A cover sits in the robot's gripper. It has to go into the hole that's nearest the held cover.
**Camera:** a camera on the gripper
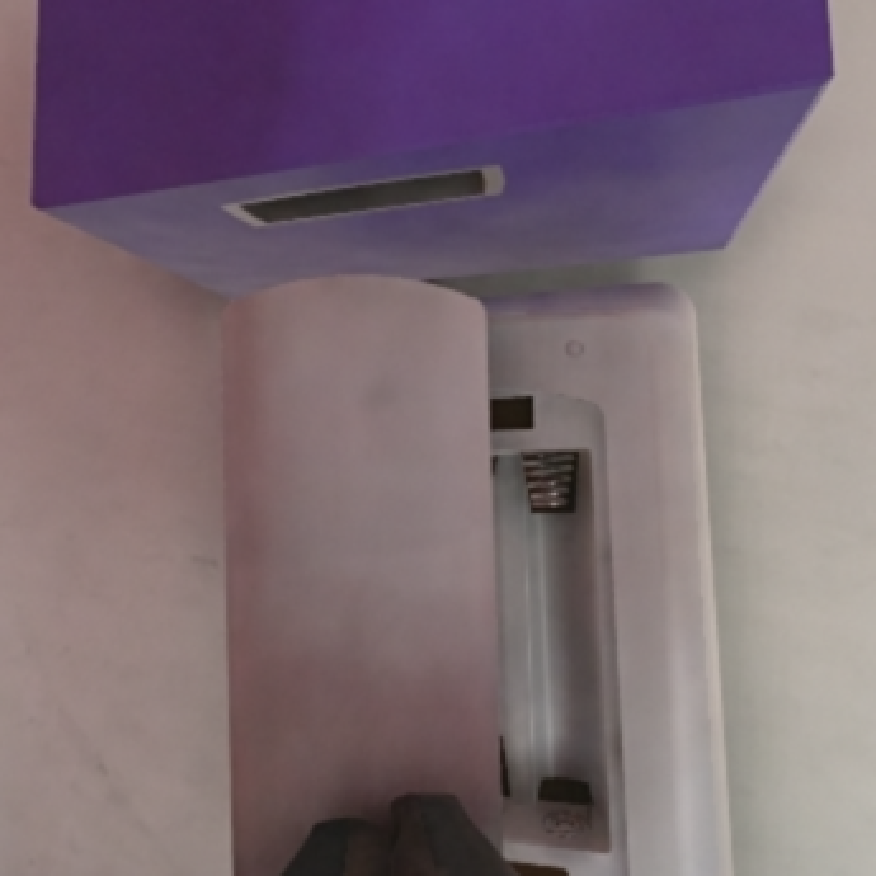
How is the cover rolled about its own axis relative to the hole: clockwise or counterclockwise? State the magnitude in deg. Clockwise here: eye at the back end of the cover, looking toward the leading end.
Clockwise, 18.9°
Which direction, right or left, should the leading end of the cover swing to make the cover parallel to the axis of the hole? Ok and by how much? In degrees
Right, 0.7°
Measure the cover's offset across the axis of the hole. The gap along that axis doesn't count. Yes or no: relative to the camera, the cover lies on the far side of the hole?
No
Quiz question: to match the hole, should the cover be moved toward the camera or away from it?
Away from it
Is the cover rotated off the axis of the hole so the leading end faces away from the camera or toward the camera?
Toward
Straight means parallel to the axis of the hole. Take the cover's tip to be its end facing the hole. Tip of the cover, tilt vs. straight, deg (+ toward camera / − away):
4.1°
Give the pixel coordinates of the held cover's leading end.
[354, 277]
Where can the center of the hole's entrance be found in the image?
[361, 198]
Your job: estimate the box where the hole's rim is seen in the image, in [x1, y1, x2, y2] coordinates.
[235, 167, 490, 224]
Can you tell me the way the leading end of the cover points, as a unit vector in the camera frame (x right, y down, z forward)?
[-0.03, -1.00, 0.02]
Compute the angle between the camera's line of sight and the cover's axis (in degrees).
76.9°
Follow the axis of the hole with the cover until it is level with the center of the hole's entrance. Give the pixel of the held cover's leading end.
[352, 157]
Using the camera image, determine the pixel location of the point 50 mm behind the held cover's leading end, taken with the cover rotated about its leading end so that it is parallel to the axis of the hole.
[362, 823]
